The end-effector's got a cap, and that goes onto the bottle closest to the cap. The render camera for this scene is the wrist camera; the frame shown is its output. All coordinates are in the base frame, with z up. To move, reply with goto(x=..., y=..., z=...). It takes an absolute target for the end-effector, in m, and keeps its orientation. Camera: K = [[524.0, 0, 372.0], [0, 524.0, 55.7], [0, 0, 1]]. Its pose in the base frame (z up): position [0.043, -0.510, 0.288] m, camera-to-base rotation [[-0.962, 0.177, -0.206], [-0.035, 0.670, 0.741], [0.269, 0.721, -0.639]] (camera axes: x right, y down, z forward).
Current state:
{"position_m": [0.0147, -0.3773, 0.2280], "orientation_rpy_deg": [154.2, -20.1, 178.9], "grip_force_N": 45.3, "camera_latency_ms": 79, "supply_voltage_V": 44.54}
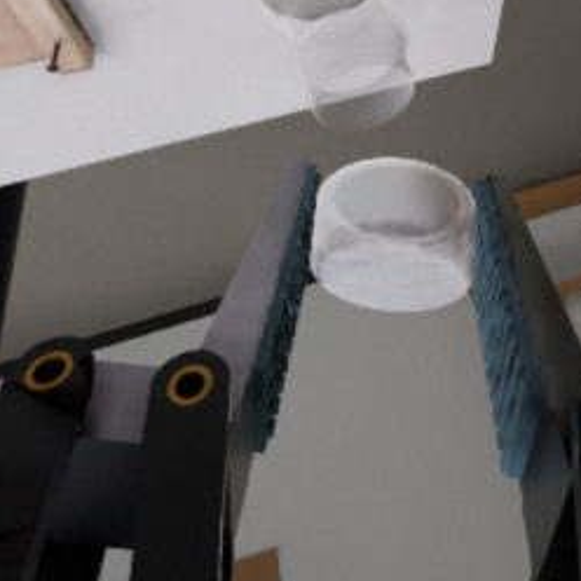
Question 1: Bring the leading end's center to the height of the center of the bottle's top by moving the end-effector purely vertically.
goto(x=0.0147, y=-0.3773, z=0.1902)
